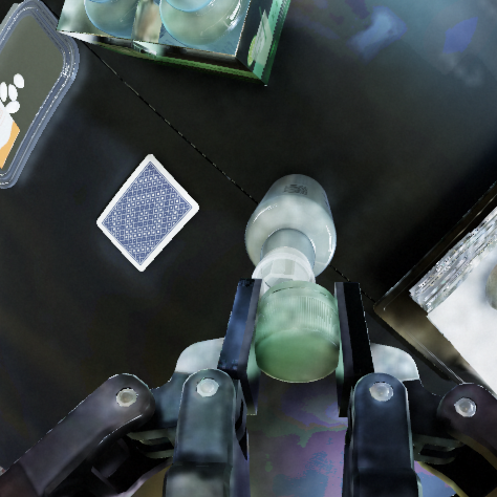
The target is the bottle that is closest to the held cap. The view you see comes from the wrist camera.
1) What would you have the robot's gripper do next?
Tilt the held cap's tail end 2 deg left and 14 deg toward the camera, pivoting on its leading end. Shift the held cap 6.0 mm left and 2.0 mm away from the camera. Then push it straight on.
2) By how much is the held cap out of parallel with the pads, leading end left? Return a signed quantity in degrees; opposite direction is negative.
1
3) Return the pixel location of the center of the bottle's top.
(280, 299)
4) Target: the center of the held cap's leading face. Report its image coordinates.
(297, 310)
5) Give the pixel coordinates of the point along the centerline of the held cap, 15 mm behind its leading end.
(297, 345)
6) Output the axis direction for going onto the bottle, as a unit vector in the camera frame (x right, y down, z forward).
[-0.06, -0.22, 0.97]
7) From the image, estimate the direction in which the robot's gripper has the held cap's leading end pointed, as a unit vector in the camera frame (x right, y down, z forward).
[-0.06, -0.45, 0.89]
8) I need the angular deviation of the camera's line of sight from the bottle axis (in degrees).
28 deg
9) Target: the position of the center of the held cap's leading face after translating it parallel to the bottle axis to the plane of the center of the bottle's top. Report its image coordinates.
(298, 296)
